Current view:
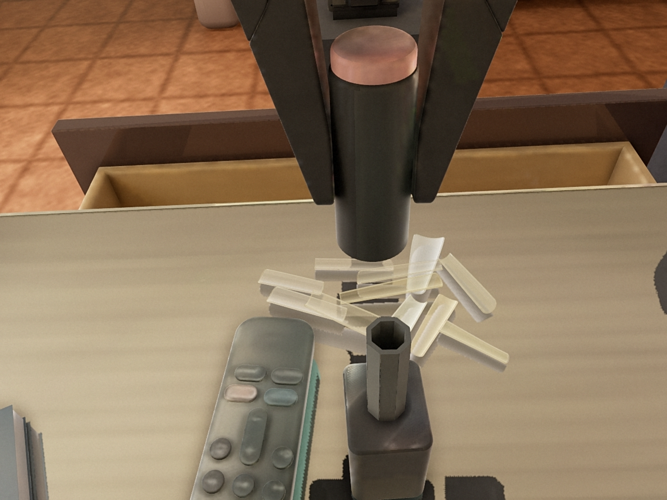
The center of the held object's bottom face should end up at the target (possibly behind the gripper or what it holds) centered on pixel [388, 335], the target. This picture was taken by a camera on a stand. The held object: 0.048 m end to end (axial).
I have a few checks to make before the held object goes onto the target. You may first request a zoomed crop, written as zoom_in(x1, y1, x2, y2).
zoom_in(110, 0, 520, 410)
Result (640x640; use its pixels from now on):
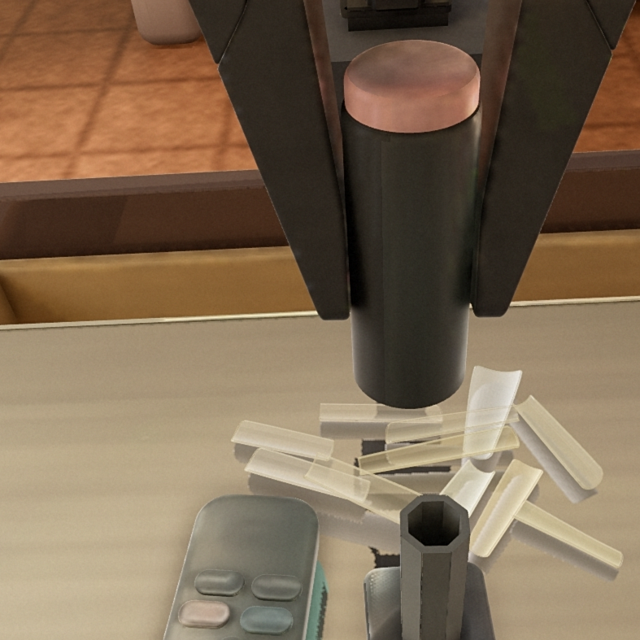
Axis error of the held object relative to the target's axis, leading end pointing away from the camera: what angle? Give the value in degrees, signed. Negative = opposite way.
-0.8
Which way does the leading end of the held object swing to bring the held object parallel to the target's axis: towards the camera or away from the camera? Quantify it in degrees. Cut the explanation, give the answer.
0.8° away
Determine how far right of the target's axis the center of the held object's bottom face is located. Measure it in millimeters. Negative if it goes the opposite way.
-4.6
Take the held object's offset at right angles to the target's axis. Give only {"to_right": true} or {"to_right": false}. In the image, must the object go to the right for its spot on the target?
{"to_right": true}
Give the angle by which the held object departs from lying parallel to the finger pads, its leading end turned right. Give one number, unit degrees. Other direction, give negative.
0.0
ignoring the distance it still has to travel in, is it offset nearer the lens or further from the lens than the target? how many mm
further from the lens, 6.8 mm
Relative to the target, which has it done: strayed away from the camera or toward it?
away
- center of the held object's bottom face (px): (409, 367)
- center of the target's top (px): (434, 523)
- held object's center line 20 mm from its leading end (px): (409, 262)
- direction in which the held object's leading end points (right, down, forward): [0.05, 0.69, 0.72]
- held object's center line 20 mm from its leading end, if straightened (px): (408, 263)
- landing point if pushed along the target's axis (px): (409, 490)
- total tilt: 0.9°
